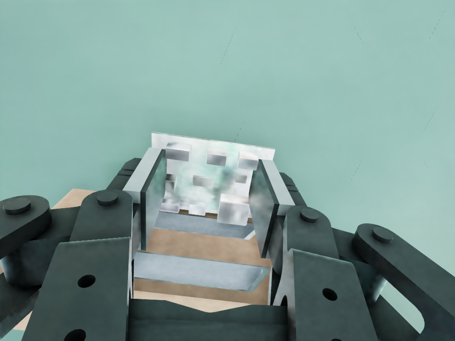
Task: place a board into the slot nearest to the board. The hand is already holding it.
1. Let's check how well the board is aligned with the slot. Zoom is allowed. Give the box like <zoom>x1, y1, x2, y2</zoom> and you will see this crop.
<zoom>80, 70, 320, 310</zoom>
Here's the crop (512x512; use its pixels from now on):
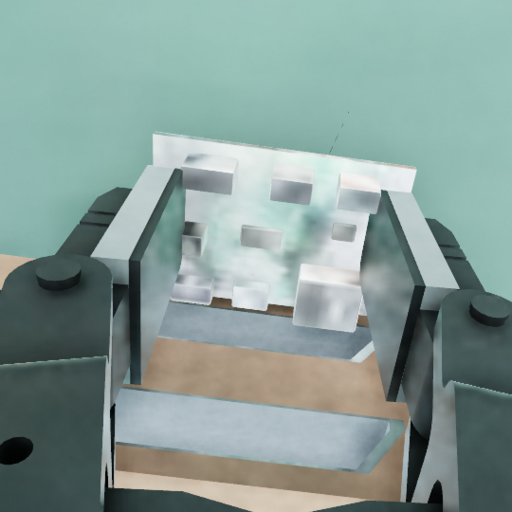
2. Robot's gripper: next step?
Tilt the board's tail end 3° away from the camera, pivoting on its leading end. Move the board 2.2 mm left and 3.6 mm towards the camera. Then slide it straight in.
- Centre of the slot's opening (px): (254, 329)
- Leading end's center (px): (266, 311)
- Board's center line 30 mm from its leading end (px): (280, 195)
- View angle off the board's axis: 50°
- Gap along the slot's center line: 2.6 mm
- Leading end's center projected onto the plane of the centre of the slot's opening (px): (265, 320)
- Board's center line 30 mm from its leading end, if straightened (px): (281, 192)
